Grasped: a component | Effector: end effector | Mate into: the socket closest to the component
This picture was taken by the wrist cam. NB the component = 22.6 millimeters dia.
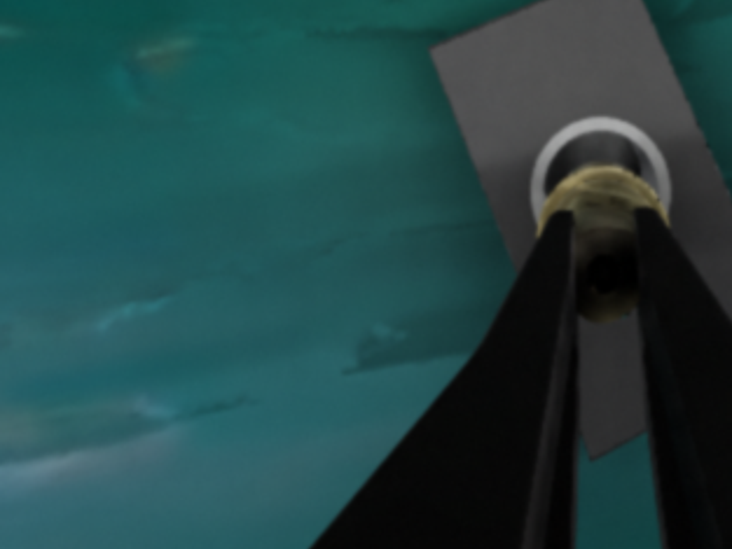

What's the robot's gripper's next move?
Tilt the component's tail end 5° to the right, pivoting on its leading end. Shift the component 4.0 mm toward the top of the picture. Then guide it straight in.
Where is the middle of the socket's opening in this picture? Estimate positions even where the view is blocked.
(601, 190)
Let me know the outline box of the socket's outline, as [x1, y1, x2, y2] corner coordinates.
[543, 130, 658, 253]
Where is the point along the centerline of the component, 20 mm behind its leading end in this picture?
(603, 237)
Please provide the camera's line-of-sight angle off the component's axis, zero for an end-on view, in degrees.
11
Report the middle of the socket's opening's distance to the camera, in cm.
14.6 cm
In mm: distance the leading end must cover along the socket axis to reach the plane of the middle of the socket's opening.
Hard to tell from nearly end-on: roughly 0 to 8 mm. A side view would settle it.
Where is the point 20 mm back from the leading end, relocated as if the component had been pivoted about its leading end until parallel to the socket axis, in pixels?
(614, 238)
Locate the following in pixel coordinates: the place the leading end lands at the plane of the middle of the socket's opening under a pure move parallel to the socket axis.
(601, 211)
